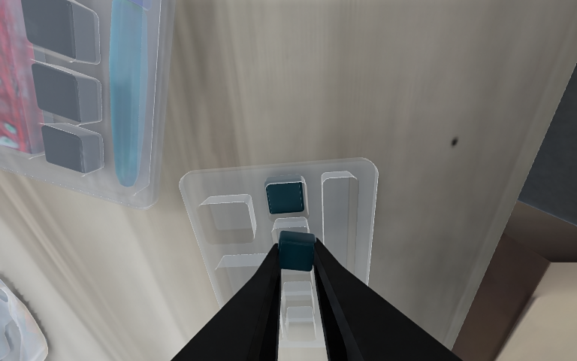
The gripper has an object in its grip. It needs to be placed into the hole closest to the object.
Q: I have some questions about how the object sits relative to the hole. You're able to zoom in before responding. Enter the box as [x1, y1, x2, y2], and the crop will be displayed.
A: [250, 190, 350, 290]
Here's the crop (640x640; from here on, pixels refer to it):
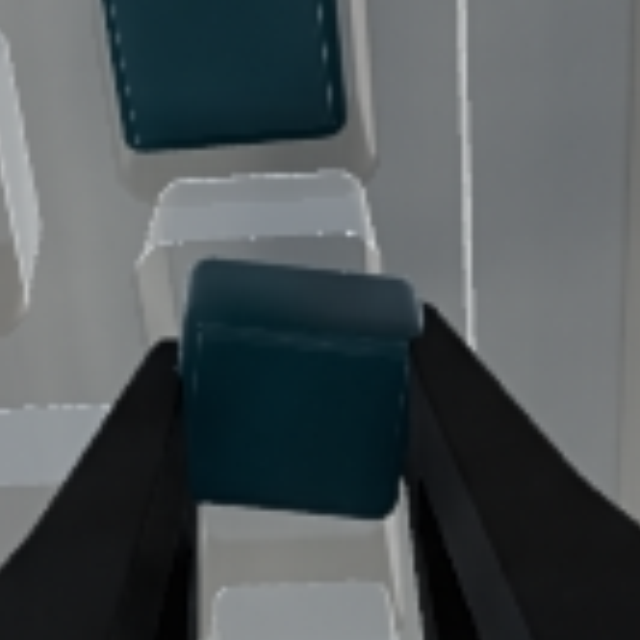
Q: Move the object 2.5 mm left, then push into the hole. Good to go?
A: Not yet. Tilt the object's tail end 2° away from the camera, pivoting on its leading end. Roll it 11° counterclockwise, as seen from its tail end. Then make that move, and guide it straight in.
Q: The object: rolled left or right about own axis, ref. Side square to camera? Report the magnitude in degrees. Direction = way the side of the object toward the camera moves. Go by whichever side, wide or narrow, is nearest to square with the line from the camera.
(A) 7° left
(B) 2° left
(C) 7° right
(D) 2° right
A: C
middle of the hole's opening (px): (265, 345)
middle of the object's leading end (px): (293, 350)
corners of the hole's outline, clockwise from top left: (130, 247), (381, 234), (392, 436), (160, 446)
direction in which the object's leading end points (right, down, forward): [0.03, -0.34, 0.94]
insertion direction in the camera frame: [0.03, -0.38, 0.93]
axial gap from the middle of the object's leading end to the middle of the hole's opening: 0.7 mm
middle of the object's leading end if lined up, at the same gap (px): (265, 350)
